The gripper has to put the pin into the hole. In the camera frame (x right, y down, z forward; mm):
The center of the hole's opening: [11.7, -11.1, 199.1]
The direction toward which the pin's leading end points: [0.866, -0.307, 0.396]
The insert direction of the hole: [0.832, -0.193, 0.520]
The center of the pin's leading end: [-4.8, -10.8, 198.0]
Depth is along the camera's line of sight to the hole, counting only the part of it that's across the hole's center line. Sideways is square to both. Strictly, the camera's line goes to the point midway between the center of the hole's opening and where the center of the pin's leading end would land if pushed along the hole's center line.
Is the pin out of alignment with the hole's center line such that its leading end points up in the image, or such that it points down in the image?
up

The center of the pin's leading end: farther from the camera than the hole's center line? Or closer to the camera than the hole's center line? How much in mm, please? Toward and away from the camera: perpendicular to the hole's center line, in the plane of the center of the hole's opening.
farther, 7.6 mm

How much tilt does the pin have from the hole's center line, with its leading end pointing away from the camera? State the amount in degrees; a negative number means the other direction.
-8

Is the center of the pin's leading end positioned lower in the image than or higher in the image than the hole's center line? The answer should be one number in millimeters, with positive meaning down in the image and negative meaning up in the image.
-3.0
